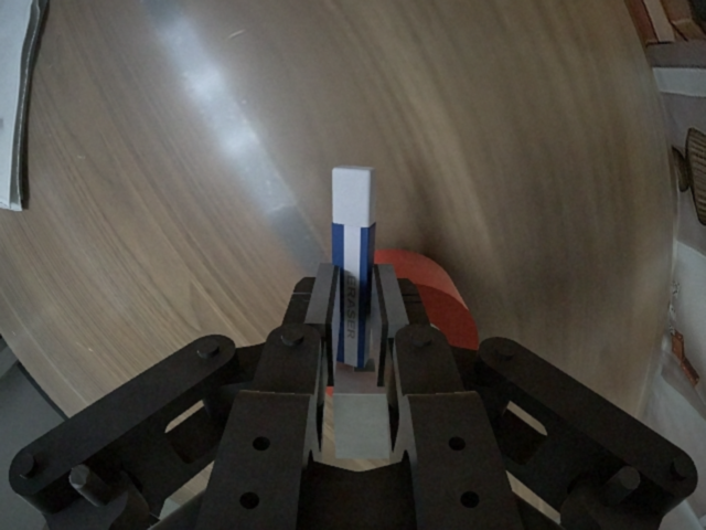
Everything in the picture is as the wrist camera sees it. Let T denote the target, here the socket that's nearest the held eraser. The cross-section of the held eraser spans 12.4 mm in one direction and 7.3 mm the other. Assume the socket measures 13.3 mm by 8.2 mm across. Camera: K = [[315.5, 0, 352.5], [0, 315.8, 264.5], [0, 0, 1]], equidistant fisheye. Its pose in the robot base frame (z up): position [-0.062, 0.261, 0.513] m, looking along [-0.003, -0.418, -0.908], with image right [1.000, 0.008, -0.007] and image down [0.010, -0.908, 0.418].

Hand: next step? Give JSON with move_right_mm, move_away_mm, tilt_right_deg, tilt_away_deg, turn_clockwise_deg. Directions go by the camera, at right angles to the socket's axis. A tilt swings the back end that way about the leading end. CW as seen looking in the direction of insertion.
{"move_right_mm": 7.2, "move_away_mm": -0.2, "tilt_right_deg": 0, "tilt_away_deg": 2, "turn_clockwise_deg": -21}

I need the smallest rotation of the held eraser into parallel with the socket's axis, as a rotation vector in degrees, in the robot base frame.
[-2, 0, 0]

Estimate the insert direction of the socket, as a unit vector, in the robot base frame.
[0.00, -1.00, 0.00]

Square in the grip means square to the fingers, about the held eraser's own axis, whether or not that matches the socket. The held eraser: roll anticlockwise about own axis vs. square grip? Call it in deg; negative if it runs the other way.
-21.8

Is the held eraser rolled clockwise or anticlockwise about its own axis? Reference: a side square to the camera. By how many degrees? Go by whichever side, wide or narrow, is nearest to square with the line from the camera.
Clockwise, 21.6°

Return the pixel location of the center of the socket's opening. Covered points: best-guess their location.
(369, 364)

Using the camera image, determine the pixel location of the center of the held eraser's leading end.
(352, 359)

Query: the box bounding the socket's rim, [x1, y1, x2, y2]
[353, 358, 386, 371]

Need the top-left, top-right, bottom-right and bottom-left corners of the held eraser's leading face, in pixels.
(341, 349), (369, 357), (363, 369), (334, 361)

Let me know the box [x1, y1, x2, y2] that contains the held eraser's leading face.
[334, 349, 369, 369]

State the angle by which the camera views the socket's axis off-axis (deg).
47.2°

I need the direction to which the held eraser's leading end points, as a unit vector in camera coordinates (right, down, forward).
[-0.01, 0.89, 0.45]

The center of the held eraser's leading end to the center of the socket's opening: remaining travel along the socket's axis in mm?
2.6 mm

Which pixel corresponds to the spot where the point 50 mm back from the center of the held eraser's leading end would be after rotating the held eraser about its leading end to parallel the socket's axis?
(353, 242)

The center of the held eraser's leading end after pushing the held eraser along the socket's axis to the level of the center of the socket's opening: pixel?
(352, 364)
